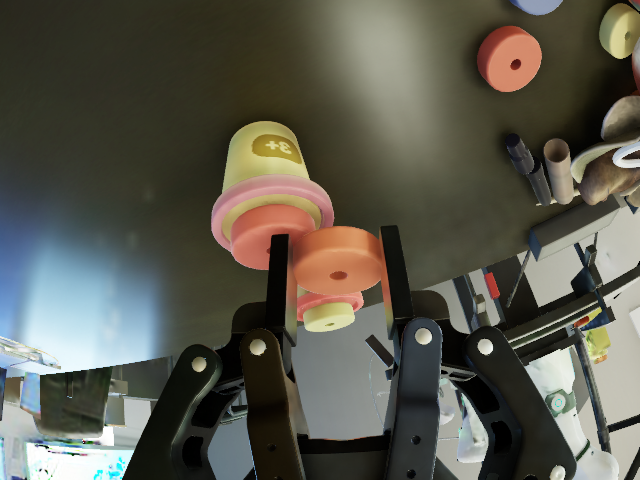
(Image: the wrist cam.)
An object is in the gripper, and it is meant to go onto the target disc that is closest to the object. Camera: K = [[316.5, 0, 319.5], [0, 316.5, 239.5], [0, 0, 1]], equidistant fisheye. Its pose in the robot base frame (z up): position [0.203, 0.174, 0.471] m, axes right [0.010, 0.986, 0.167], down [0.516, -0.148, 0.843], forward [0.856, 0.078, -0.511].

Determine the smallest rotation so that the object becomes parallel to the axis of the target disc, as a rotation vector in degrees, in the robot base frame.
[-9, 4, 0]
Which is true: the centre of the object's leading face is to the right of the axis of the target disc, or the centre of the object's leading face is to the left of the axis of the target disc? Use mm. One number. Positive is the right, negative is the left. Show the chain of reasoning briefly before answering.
Leading end at (337, 252), target disc at (275, 251)
Gap along the axis ≈ 6.0 mm
Pushed straight on, it lands at (334, 240)
Its miss has a component of 60.6 px to the right
Scale that way ≈ 2.4 px/mm
Offset = 60.6 / 2.4 = 25.2 mm
=> 25.2
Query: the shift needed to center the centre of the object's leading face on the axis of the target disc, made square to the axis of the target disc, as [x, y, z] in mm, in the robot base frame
[1.6, -25.2, 0.0]
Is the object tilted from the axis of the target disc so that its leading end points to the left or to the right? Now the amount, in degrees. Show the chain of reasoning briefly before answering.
Leading end at (337, 252)
10 mm back along its center line: (338, 274)
If it were straight, that would be at (342, 274)
The difference has a component of 3.8 px to the left
At about 2.54 px/mm, that's 3.8 / 2.54 = 1.5 mm
Its tail end leans asin(1.5 / 10) = 9° that way, so its leading end points to the right
=> Right, 9 deg
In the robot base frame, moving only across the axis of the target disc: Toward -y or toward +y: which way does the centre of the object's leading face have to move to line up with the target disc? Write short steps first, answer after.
Move to the right ≈ -25.2 mm, along [-0.03, 1.00, 0.00]
Move further from the camera ≈ 0.7 mm, along [1.00, 0.03, 0.00]
y: -25.2 × 1.0 + 0.7 × 0.03 = -25.2 mm
=> -y
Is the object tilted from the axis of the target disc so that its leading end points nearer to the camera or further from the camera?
Further
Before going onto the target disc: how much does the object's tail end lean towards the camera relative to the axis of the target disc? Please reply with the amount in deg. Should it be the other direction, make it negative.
5
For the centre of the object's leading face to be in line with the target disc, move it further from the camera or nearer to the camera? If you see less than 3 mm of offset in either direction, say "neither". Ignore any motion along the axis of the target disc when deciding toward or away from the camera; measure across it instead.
neither
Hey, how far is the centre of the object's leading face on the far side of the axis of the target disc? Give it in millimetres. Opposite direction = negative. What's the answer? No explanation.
-0.7
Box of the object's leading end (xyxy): [291, 224, 382, 274]
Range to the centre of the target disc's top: 13.3 cm
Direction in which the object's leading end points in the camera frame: [-0.01, -0.82, 0.58]
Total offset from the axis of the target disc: 25.2 mm
